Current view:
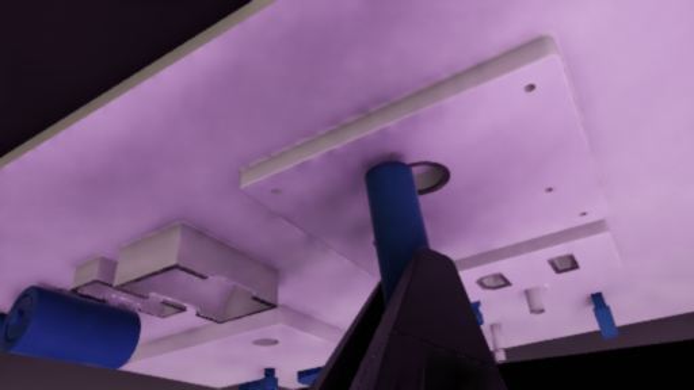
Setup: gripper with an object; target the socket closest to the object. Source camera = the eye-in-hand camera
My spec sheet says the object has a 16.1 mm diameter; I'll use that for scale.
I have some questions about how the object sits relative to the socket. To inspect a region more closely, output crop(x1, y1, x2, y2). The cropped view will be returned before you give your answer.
crop(240, 80, 480, 320)
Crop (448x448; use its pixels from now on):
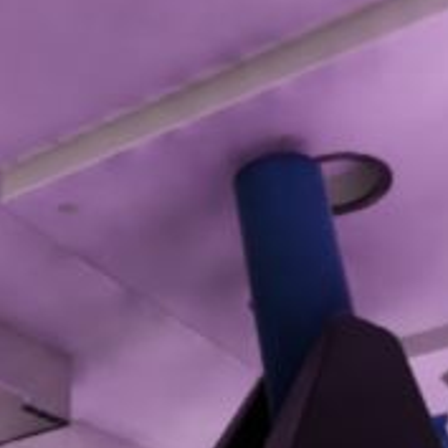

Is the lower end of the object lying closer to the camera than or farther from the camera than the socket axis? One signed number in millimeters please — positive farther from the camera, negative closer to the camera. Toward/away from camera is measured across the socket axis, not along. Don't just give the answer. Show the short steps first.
Leading end at (277, 177), socket at (334, 186)
Gap along the axis ≈ 4.8 mm
Pushed straight in, it lands at (274, 155)
Its miss has a component of 39.5 px closer to the camera
Scale that way ≈ 3.01 px/mm
Offset = 39.5 / 3.01 = 13.1 mm
Answer: -13.1

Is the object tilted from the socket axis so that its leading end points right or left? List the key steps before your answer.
Leading end at (277, 177)
30 mm back along its center line: (307, 329)
If it were straight, that would be at (296, 331)
The difference has a component of 10.4 px right
At about 6.29 px/mm, that's 10.4 / 6.29 = 1.7 mm
Its tail end leans asin(1.7 / 30) = 3° that way, so its leading end points left
Answer: Left
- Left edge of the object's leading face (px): (232, 185)
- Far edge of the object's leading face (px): (281, 201)
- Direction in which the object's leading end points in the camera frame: [-0.11, -0.83, 0.54]
